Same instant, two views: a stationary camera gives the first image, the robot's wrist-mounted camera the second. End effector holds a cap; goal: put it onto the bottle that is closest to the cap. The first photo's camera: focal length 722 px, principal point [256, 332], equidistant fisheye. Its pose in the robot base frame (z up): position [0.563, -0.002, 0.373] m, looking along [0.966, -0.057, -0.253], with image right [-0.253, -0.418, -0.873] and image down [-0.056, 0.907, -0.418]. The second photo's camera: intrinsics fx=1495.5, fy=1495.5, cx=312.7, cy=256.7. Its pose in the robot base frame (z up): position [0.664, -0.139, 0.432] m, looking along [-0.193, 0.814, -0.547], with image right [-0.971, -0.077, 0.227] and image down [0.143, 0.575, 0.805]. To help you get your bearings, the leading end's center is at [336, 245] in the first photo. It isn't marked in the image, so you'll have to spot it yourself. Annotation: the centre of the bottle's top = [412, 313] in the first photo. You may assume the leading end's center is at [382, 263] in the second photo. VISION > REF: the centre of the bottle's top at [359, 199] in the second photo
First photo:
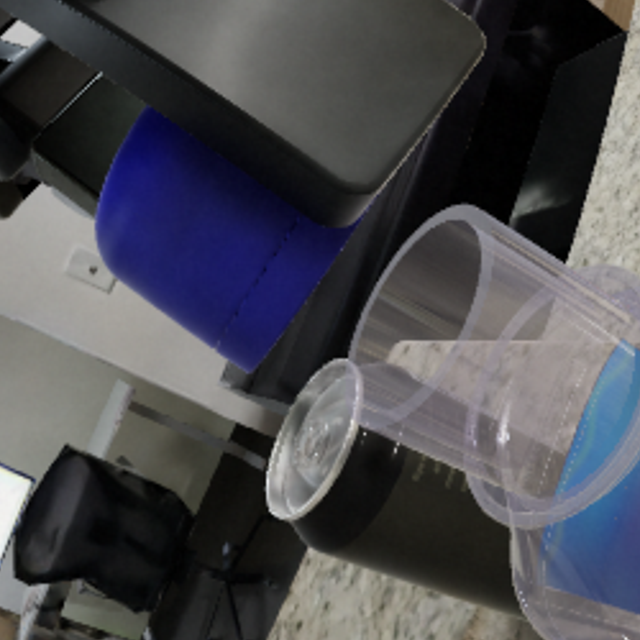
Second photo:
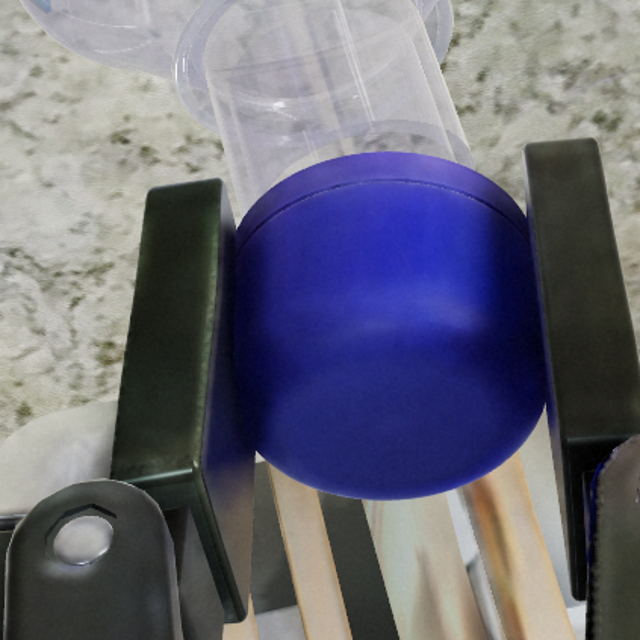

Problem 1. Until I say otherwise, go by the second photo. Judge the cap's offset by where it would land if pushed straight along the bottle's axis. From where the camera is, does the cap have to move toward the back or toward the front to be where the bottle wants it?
back
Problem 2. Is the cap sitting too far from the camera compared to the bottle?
No
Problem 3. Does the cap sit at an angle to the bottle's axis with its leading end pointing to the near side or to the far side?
Far side
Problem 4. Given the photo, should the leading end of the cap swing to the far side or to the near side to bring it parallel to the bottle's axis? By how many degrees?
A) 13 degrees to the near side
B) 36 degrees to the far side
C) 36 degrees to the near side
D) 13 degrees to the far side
A
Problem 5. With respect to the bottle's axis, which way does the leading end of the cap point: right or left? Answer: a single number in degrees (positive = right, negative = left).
10
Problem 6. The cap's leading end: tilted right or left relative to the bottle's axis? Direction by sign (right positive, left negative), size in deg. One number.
10
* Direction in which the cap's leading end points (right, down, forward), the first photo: [0.83, 0.56, 0.01]
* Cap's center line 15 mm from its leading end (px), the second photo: [388, 379]
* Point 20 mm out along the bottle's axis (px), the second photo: [409, 359]
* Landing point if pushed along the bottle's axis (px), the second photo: [357, 184]
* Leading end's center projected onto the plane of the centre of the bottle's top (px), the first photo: [419, 290]
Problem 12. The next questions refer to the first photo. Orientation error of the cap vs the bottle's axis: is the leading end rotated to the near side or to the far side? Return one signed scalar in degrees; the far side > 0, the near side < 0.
-15
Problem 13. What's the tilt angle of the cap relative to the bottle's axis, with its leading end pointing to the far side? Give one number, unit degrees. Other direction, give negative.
-15
